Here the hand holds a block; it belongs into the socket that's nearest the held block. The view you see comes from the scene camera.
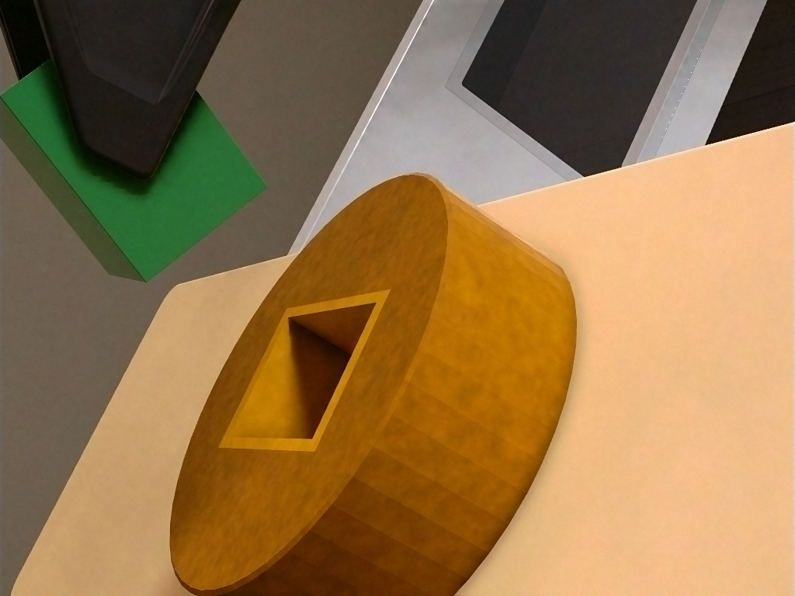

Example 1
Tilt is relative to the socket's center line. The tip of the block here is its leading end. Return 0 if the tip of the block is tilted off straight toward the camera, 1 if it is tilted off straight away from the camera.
0

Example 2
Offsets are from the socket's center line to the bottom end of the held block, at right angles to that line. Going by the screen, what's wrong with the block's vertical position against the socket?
It's high

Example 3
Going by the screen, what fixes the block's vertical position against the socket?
Bring it lower

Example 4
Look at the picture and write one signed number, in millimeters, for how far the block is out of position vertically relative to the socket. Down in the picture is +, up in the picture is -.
-11.2 mm

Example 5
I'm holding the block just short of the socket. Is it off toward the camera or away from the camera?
It's off toward the camera.

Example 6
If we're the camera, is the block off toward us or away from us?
toward us

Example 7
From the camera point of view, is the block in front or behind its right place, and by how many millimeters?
In front, 3.6 mm

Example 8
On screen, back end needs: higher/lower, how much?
Lower, 21°

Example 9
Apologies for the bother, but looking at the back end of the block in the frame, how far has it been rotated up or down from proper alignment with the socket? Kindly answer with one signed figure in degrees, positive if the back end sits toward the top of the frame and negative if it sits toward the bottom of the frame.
+21°

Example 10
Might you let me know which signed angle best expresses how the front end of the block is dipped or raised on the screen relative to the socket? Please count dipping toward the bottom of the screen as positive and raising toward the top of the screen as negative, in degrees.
+21°
